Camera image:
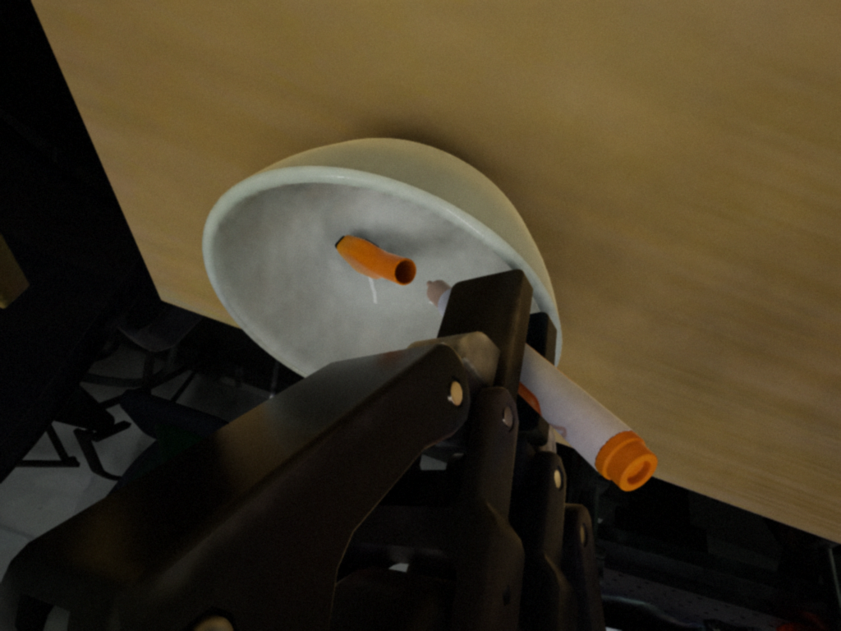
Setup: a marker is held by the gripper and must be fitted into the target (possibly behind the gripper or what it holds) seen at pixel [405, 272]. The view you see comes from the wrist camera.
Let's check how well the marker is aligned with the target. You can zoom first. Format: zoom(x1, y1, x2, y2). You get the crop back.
zoom(360, 220, 490, 350)
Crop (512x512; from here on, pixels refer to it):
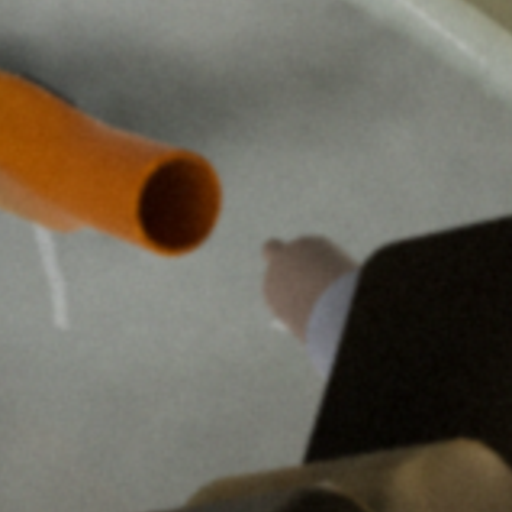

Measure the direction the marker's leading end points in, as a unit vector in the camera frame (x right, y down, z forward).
[-0.39, -0.43, 0.81]

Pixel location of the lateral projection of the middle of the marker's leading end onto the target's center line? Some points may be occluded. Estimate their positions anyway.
x=297, y=245

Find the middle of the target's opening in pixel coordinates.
x=178, y=204

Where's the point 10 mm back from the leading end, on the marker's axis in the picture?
x=318, y=292

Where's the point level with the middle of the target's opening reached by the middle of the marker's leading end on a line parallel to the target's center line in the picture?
x=152, y=205

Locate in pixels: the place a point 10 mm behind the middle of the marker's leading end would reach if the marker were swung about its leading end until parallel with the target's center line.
x=337, y=270

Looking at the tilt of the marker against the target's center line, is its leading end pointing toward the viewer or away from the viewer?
away

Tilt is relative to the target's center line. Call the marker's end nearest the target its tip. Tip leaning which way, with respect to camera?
Away from the camera.

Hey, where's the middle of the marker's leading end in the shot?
x=269, y=246

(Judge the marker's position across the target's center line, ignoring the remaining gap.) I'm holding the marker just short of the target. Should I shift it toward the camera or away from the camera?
I should shift it away from the camera.

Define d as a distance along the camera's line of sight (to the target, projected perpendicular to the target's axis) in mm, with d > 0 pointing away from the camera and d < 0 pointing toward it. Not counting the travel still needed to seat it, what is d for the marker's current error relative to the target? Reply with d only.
-2.8

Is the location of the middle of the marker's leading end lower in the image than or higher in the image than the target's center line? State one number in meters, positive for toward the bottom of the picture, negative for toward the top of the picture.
0.0009

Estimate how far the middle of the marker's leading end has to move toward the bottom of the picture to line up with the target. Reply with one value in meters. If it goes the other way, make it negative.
-0.0009

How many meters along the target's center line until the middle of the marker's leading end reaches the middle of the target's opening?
0.0201 m

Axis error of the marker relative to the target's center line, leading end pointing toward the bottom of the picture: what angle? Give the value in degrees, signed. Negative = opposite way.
-13
